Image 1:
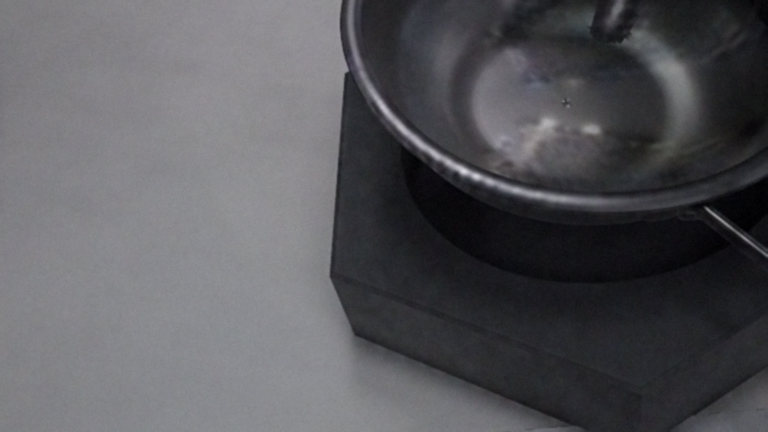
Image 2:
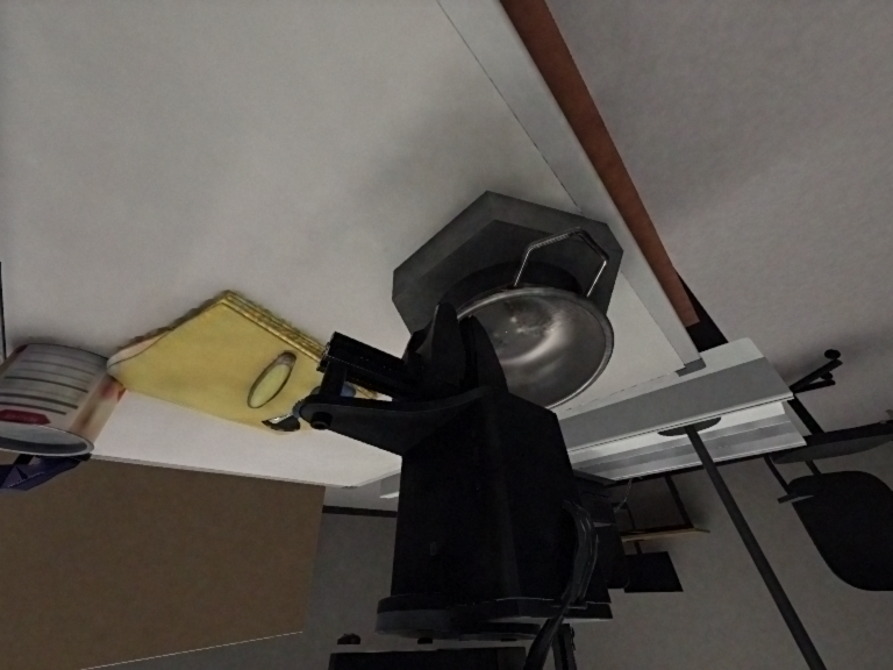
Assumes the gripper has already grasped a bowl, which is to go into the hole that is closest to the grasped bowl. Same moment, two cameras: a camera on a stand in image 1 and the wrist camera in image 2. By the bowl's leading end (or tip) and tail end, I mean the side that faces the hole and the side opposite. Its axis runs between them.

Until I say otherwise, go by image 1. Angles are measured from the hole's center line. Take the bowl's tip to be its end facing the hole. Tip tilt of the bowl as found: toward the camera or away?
As found, the tip is tilted 6° away from the camera.
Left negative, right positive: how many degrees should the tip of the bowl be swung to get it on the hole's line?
9°
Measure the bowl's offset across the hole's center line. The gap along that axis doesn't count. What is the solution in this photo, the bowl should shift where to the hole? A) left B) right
B
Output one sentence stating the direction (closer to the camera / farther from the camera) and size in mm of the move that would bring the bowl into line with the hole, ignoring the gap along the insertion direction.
Move it 3.2 mm closer to the camera.
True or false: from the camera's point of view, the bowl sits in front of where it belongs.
False
